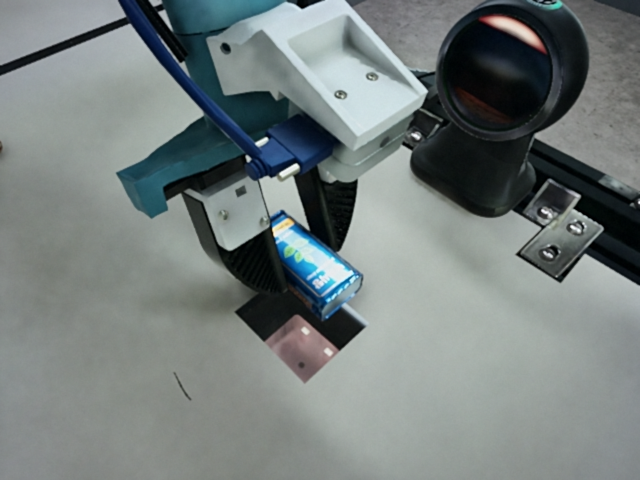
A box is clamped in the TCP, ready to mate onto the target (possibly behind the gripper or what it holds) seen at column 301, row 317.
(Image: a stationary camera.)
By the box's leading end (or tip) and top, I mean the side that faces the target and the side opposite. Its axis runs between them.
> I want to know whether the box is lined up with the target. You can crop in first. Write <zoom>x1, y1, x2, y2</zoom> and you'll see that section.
<zoom>130, 120, 460, 450</zoom>
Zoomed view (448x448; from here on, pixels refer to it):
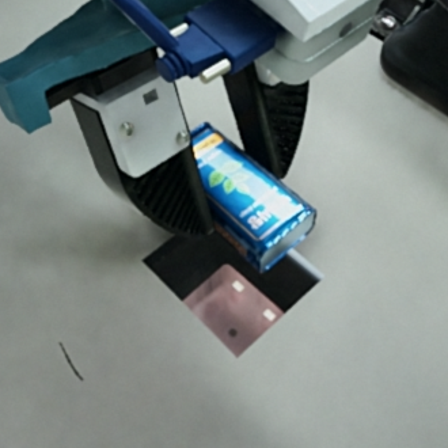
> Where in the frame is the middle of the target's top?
[232, 268]
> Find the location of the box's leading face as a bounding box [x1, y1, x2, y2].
[157, 143, 312, 274]
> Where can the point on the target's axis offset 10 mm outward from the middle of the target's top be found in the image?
[232, 258]
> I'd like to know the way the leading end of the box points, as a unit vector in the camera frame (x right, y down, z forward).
[-0.03, 0.62, 0.78]
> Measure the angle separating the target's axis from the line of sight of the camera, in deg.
29.4 deg
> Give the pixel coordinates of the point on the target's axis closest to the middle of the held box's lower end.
[232, 255]
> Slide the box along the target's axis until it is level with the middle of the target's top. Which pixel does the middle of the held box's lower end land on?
[232, 218]
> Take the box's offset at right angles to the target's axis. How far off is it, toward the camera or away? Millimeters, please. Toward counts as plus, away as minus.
-30 mm
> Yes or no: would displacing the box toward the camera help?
Yes
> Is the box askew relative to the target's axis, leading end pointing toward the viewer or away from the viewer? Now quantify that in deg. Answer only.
Away, 0.4 deg
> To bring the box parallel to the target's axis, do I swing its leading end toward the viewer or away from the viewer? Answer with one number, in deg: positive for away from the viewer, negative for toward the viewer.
-0.4
